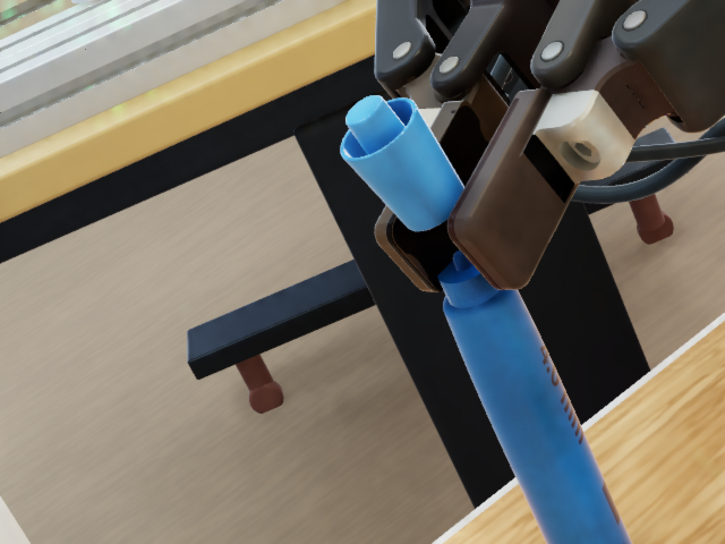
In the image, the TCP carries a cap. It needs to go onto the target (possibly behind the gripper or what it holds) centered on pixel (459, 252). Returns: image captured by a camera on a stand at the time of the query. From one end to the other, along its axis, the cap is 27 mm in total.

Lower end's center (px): [435, 206]
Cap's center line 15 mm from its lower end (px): [396, 154]
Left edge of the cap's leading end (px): [406, 226]
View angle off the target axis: 63°
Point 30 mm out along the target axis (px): [404, 130]
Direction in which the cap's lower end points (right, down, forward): [0.54, 0.68, 0.50]
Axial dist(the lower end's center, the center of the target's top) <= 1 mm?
No
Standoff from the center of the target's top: 13.0 mm
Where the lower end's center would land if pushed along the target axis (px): [459, 258]
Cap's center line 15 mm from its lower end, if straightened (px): [407, 144]
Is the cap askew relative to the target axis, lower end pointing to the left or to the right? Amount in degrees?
Right, 11°
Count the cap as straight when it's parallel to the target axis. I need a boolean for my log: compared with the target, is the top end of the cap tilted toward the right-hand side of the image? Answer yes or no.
no
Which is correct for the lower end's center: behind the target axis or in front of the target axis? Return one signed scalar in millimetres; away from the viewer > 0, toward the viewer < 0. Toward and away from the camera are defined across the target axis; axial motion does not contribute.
-2.5
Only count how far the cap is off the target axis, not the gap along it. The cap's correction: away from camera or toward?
Away from the camera.
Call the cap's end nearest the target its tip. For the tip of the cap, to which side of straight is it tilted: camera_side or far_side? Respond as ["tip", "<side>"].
["tip", "far_side"]
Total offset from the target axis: 2.5 mm
